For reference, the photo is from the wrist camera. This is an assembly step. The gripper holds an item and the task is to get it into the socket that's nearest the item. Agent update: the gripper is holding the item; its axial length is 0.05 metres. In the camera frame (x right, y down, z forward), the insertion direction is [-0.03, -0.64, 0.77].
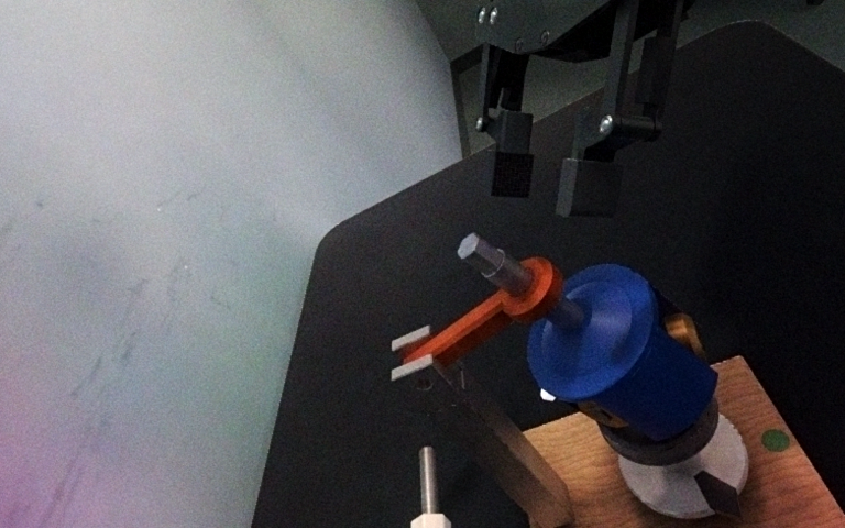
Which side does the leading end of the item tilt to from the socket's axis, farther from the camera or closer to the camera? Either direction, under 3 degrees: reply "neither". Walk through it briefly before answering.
Leading end at (427, 449)
20 mm back along its center line: (429, 498)
If it were straight, that would be at (429, 498)
The difference has a component of 0.3 px farther from the camera
At about 1.35 px/mm, that's 0.3 / 1.35 = 0.2 mm
Its back end leans asin(0.2 / 20) = 1° that way, so its leading end points closer to the camera
Final answer: neither
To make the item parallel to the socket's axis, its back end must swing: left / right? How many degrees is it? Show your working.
Leading end at (427, 449)
20 mm back along its center line: (429, 498)
If it were straight, that would be at (429, 498)
The difference has a component of 0.6 px right
At about 2.73 px/mm, that's 0.6 / 2.73 = 0.2 mm
Its back end leans asin(0.2 / 20) = 1° that way, so its leading end points left
Final answer: Left, 1 degree
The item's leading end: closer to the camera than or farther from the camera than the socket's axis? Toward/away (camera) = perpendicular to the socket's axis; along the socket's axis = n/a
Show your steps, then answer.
Leading end at (427, 449), socket at (423, 384)
Gap along the axis ≈ 25.6 mm
Pushed straight in, it lands at (424, 395)
Its miss has a component of 10.9 px farther from the camera
Scale that way ≈ 1.46 px/mm
Offset = 10.9 / 1.46 = 7.5 mm
Final answer: Farther
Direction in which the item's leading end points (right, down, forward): [-0.04, -0.64, 0.76]
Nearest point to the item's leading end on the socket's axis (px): (425, 438)
